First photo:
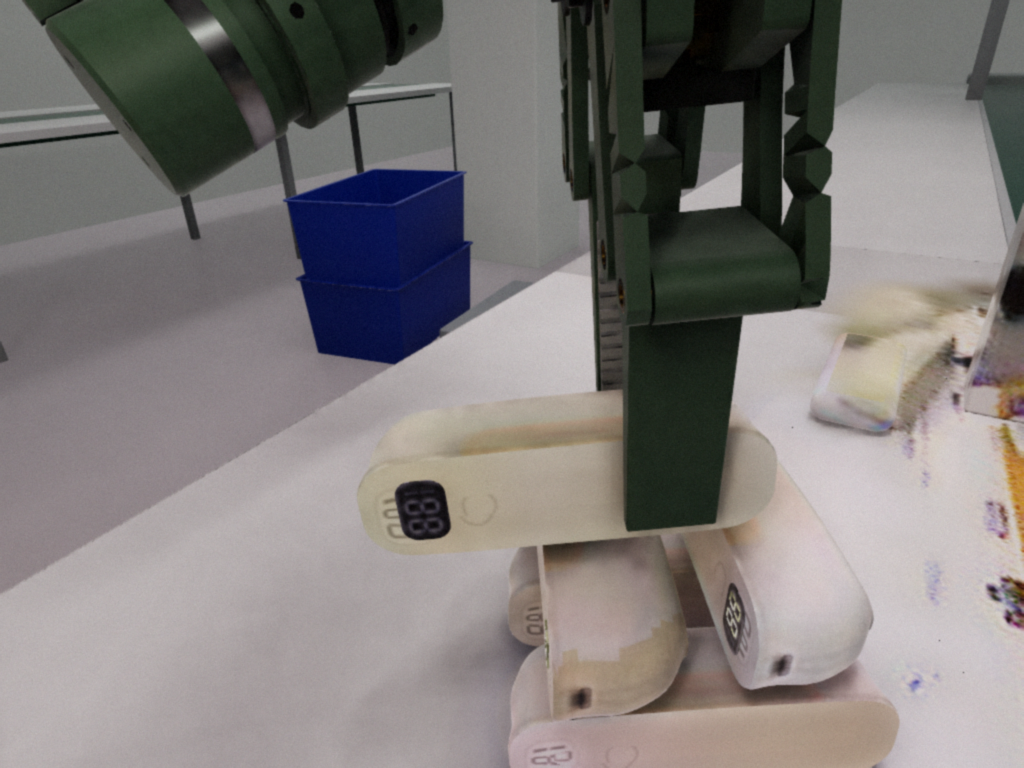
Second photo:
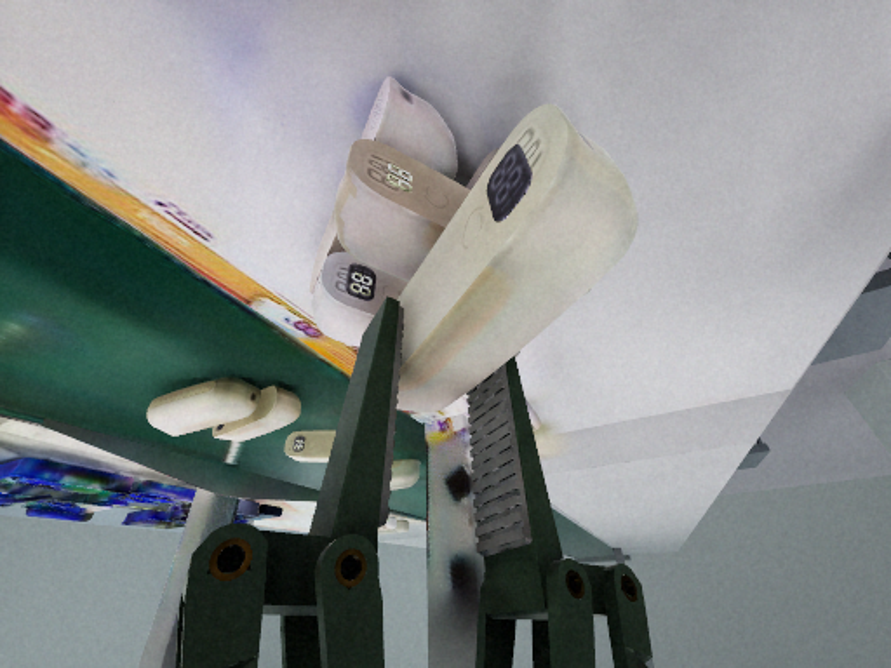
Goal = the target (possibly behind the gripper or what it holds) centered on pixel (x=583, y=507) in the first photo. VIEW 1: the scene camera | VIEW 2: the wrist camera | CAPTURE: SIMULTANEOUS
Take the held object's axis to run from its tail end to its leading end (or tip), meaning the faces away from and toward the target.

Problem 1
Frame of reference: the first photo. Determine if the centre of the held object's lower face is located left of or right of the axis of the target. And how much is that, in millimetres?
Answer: 5.7 mm left

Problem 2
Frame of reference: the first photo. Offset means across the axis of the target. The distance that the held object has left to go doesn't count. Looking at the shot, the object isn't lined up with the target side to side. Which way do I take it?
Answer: Right

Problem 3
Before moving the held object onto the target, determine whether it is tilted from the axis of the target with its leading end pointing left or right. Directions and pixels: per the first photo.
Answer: Right

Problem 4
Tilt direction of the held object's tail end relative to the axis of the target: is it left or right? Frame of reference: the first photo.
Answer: Left

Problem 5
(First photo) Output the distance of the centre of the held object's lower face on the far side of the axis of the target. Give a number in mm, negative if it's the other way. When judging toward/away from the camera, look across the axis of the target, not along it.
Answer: -12.2

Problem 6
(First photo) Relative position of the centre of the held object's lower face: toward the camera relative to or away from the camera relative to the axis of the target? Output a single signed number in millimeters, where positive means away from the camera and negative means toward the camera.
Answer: -12.2

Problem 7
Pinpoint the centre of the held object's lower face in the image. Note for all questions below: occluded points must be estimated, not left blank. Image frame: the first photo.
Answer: [564, 512]

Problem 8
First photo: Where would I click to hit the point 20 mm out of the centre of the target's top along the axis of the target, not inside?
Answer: [584, 454]

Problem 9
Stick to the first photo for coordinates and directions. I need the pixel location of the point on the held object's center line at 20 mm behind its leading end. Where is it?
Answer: [560, 456]

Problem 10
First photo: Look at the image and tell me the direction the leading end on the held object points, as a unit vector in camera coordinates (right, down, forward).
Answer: [0.09, 0.88, 0.46]

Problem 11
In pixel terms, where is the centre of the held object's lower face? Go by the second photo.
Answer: [462, 269]

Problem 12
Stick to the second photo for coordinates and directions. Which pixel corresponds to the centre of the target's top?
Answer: [476, 277]

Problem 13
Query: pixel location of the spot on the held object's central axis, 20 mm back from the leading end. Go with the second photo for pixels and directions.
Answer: [469, 311]

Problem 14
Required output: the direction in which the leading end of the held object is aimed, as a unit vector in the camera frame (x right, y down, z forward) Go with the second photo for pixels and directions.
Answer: [-0.07, -0.78, 0.62]

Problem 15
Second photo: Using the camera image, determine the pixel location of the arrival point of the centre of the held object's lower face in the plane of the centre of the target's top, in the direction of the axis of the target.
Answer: [461, 254]

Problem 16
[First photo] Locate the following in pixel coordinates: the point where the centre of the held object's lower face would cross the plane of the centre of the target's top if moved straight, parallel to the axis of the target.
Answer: [564, 531]
